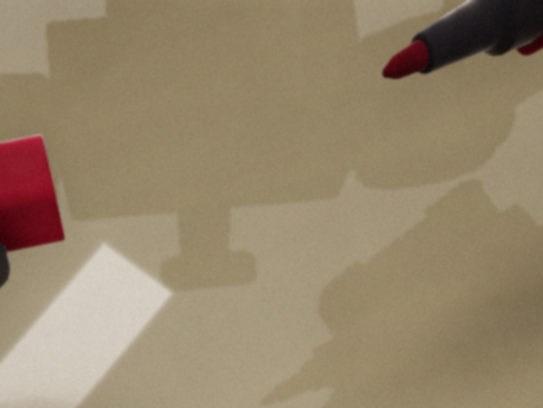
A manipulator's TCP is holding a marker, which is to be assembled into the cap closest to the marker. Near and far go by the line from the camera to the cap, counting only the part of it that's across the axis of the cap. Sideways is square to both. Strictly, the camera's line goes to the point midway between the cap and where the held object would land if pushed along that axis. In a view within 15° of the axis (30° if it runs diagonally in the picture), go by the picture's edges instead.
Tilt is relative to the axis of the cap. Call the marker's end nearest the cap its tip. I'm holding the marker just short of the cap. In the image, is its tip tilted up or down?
Down
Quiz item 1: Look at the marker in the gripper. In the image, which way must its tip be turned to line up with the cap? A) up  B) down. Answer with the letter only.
A
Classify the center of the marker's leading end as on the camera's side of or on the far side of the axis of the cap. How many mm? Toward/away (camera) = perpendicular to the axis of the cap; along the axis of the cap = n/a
Hard to tell from this view: somewhere between 13.0 mm to the camera's side and 8.0 mm to the far side. I'd look again from closer, or from another side.
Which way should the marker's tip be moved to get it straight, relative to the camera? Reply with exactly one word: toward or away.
away
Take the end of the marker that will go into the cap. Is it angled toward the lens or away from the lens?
Toward the lens
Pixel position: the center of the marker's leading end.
(382, 74)
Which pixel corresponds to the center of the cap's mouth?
(53, 187)
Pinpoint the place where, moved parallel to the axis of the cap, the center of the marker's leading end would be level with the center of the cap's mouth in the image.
(44, 141)
